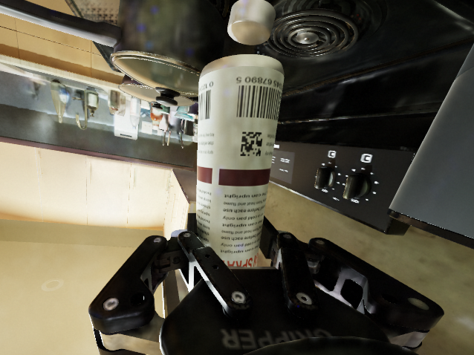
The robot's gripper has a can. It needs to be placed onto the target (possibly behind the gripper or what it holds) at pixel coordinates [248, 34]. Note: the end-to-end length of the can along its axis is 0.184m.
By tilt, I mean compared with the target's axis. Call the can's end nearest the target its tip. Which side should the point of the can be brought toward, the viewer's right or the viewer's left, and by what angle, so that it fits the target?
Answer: The viewer's right, 9.9°

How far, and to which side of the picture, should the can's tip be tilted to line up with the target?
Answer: 9.9° to the right

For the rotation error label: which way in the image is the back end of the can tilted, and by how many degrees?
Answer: Right, 9.9°
